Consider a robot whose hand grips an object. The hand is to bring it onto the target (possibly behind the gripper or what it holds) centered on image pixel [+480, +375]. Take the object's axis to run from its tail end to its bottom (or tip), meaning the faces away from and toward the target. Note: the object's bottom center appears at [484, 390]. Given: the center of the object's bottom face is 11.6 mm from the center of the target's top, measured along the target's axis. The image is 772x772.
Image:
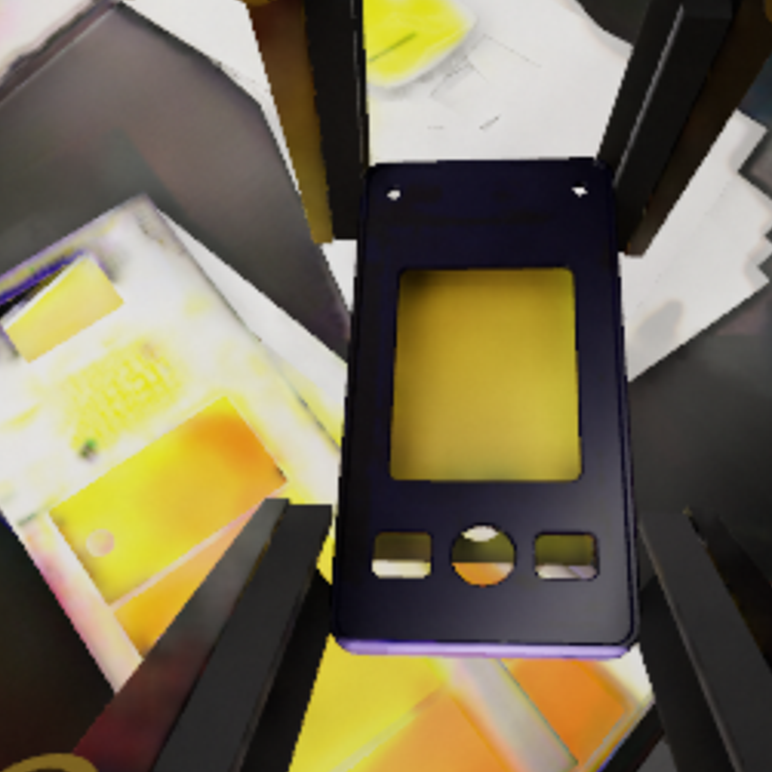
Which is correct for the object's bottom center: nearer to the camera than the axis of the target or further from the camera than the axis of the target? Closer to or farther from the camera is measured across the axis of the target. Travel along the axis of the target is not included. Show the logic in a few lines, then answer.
Bottom at [484, 390], target at [480, 375]
Gap along the axis ≈ 11.6 mm
Pushed straight on, it lands at [479, 411]
Its miss has a component of 35.3 px nearer to the camera
Scale that way ≈ 4.45 px/mm
Offset = 35.3 / 4.45 = 7.9 mm
Final answer: Nearer

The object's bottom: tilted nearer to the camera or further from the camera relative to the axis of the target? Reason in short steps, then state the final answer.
Bottom at [484, 390]
10 mm back along its center line: [485, 365]
If it were straight, that would be at [489, 369]
The difference has a component of 3.8 px further from the camera
At about 5.01 px/mm, that's 3.8 / 5.01 = 0.8 mm
Its tail end leans asin(0.8 / 10) = 5° that way, so its bottom points nearer to the camera
Final answer: Nearer

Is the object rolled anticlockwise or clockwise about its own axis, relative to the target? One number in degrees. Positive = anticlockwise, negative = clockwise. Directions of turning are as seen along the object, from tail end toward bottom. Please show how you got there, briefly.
Across its bottom, its midline runs from [350, 390] to [622, 390]
Matched to the target, that would run from [350, 390] to [621, 390]
So it's rolled about 0°
Final answer: 0

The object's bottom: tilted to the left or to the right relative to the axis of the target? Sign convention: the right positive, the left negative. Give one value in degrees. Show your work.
Bottom at [484, 390]
10 mm back along its center line: [485, 365]
If it were straight, that would be at [489, 369]
The difference has a component of 5.2 px to the left
At about 5.46 px/mm, that's 5.2 / 5.46 = 1.0 mm
Its tail end leans asin(1.0 / 10) = 6° that way, so its bottom points to the right
Final answer: 6
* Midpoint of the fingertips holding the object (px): [483, 552]
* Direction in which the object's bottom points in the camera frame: [0.07, 0.38, 0.92]
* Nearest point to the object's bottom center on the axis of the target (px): [485, 352]
